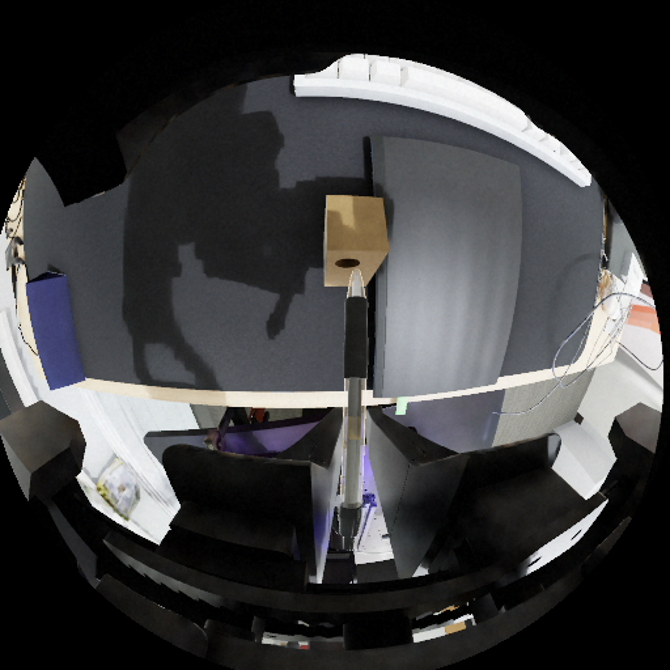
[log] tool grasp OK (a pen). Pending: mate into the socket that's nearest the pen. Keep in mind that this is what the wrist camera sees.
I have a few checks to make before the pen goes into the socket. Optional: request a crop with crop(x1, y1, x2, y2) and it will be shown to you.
crop(300, 220, 440, 360)
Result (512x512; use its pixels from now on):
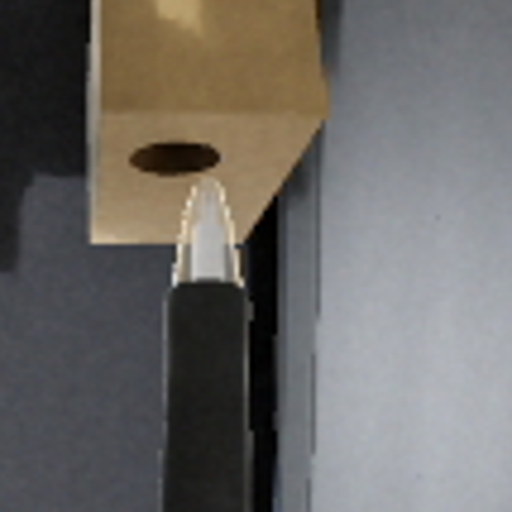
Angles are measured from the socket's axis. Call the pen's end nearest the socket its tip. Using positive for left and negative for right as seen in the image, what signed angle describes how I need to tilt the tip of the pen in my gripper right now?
2°
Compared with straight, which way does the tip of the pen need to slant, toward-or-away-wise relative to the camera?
Toward the camera
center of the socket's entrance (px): [174, 159]
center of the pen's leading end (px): [207, 184]
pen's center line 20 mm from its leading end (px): [207, 314]
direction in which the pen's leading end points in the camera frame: [0.03, -0.97, 0.25]
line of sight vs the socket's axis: 68°
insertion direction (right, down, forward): [-0.02, -1.00, 0.09]
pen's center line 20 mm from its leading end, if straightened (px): [213, 321]
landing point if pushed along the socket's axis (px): [206, 164]
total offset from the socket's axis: 5 mm
